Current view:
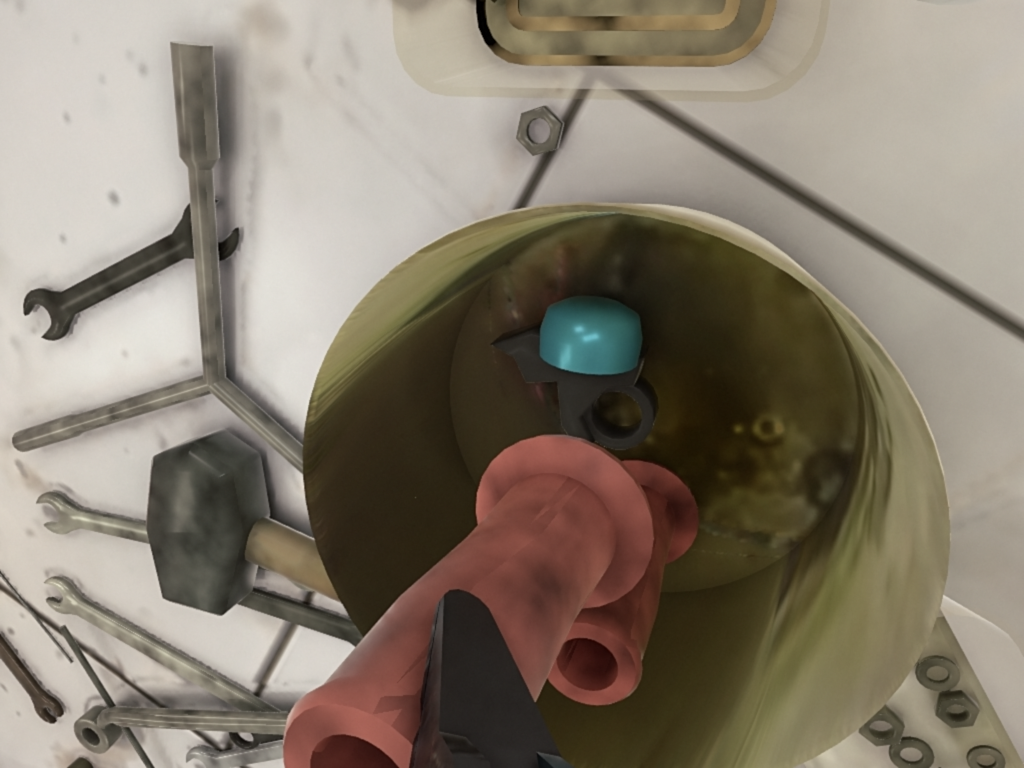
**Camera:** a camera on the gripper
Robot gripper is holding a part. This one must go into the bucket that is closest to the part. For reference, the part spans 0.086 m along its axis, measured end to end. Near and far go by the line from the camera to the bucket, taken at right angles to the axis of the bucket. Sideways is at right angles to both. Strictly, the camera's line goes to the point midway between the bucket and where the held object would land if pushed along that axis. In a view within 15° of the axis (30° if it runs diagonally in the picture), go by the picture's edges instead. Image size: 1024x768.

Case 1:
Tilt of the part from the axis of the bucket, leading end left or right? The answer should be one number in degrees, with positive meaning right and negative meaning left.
5
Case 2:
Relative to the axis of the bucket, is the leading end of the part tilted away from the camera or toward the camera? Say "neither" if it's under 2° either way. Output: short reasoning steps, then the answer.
Leading end at (564, 519)
50 mm back along its center line: (474, 638)
If it were straight, that would be at (495, 655)
The difference has a component of 3.7 px toward the camera
At about 4.36 px/mm, that's 3.7 / 4.36 = 0.8 mm
Its back end leans asin(0.8 / 50) = 1° that way, so its leading end points away from the camera
Answer: neither
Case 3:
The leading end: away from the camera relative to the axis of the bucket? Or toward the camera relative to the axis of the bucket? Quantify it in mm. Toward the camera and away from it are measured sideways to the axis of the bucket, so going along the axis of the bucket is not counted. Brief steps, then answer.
Leading end at (564, 519), bucket at (586, 532)
Gap along the axis ≈ 13.7 mm
Pushed straight in, it lands at (578, 492)
Its miss has a component of 32.0 px toward the camera
Scale that way ≈ 3.41 px/mm
Offset = 32.0 / 3.41 = 9.4 mm
Answer: Toward, 9.4 mm
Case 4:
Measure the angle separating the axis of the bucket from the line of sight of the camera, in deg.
33°
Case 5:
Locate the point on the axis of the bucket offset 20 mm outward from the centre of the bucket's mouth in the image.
(567, 575)
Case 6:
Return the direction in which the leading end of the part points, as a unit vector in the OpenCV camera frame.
[0.38, -0.27, 0.88]
